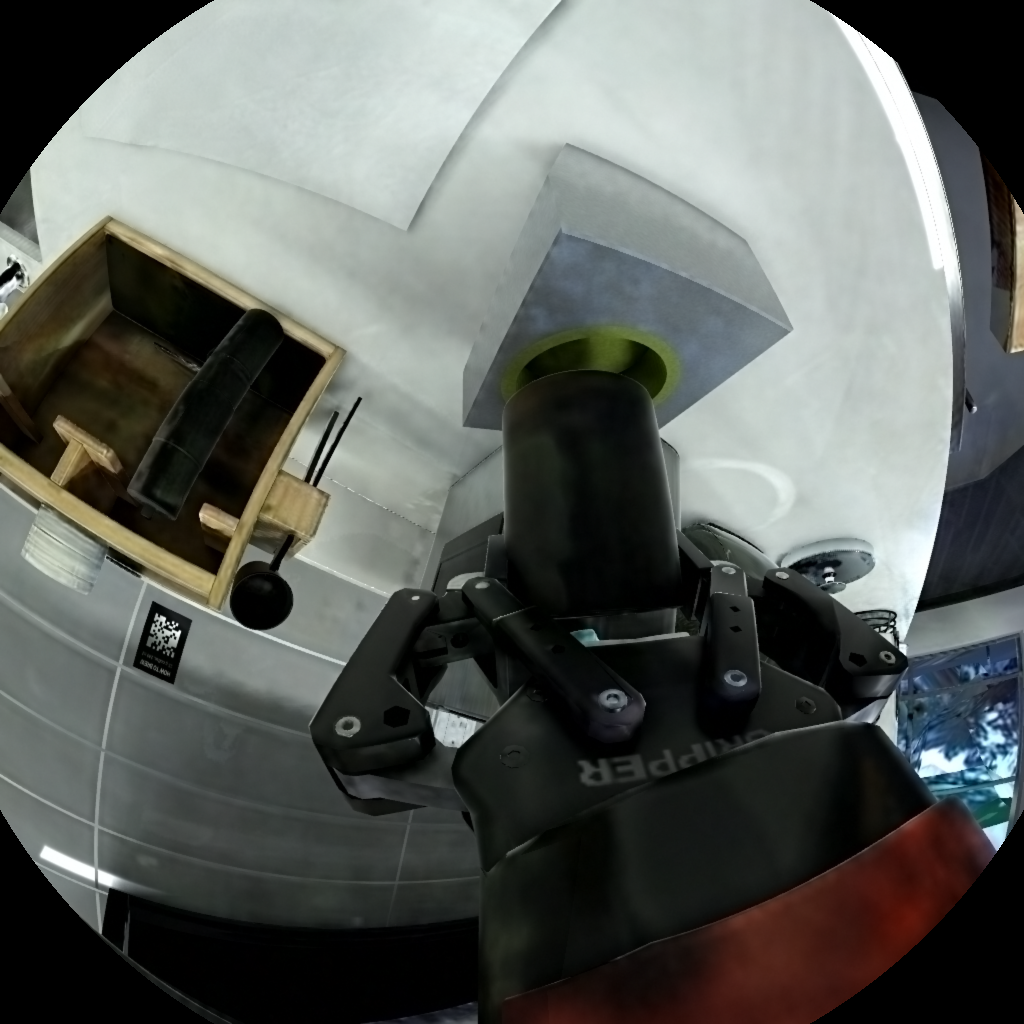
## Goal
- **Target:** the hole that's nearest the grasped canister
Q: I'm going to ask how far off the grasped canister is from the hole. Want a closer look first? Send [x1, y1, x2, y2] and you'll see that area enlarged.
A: [320, 240, 820, 740]
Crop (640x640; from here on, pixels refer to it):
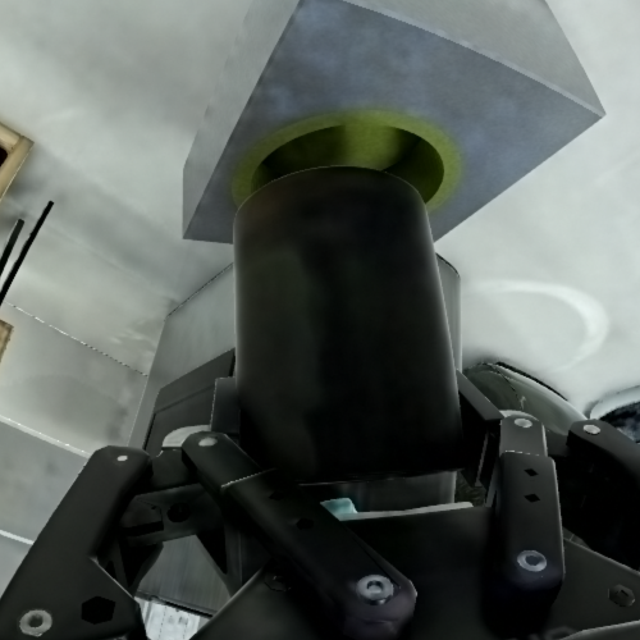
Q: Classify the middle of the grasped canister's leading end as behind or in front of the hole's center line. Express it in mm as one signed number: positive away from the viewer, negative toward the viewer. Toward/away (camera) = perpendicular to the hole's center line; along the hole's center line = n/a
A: +3.5
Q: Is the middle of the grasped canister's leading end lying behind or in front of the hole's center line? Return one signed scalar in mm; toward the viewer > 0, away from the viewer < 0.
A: -3.5
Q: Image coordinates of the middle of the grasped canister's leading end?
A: (329, 219)
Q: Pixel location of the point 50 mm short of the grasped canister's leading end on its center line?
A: (344, 367)
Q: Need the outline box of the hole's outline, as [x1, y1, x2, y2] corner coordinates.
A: [249, 123, 443, 233]
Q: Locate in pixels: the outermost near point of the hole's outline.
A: (340, 125)
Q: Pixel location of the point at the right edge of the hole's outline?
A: (444, 176)
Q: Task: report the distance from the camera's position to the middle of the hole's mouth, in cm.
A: 17.6 cm
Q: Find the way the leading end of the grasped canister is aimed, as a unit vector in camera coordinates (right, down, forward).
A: [-0.04, -0.96, 0.29]
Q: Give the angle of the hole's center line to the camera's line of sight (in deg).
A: 57°
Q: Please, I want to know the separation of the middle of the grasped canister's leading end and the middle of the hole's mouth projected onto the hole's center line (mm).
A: 9.4 mm
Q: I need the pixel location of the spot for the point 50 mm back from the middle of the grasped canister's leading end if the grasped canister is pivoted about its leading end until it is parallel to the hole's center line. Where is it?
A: (346, 367)
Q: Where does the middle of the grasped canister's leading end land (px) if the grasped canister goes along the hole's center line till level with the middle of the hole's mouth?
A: (326, 195)
